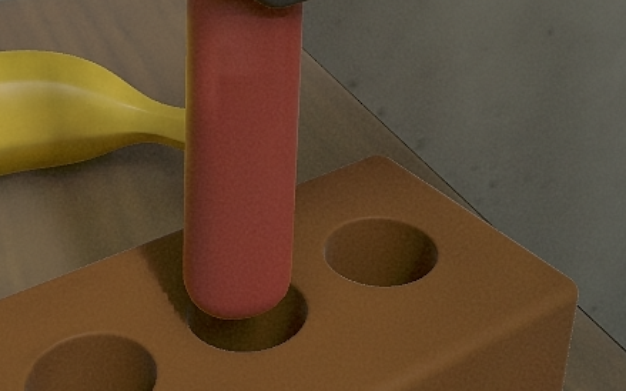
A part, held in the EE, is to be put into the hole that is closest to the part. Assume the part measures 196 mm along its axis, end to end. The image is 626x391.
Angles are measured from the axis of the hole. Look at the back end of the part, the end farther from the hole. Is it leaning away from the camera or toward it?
Away
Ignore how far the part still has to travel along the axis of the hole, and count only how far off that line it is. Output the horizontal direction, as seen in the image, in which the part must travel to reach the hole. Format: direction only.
right
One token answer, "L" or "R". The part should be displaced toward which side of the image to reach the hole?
R
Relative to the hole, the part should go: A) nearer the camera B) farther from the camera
B
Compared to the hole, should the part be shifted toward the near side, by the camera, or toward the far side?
Toward the far side, 1.4 mm.
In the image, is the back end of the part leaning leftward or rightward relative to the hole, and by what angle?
Rightward, 2°
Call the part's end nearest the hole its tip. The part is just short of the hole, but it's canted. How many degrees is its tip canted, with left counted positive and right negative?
+2°
